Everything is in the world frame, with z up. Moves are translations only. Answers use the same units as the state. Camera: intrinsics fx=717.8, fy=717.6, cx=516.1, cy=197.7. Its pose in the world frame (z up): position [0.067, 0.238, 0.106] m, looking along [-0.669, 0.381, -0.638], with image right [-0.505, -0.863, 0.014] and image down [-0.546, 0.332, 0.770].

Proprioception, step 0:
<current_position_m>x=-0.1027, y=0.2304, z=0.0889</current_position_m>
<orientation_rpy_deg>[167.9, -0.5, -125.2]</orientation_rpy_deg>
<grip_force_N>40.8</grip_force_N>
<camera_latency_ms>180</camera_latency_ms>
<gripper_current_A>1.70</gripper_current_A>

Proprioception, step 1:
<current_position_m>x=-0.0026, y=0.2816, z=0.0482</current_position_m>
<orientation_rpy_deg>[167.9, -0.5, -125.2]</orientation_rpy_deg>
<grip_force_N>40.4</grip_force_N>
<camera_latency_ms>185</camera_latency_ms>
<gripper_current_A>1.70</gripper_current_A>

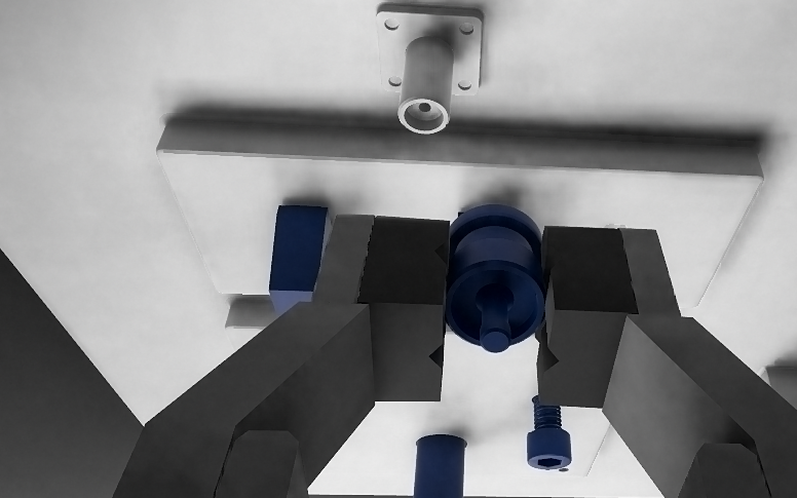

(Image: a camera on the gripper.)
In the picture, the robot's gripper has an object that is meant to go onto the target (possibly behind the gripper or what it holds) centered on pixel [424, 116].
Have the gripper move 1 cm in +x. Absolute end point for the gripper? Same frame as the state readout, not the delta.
x=0.0074, y=0.2816, z=0.0482

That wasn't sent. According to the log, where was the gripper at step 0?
x=-0.1027, y=0.2304, z=0.0889

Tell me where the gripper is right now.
x=-0.0026, y=0.2816, z=0.0482
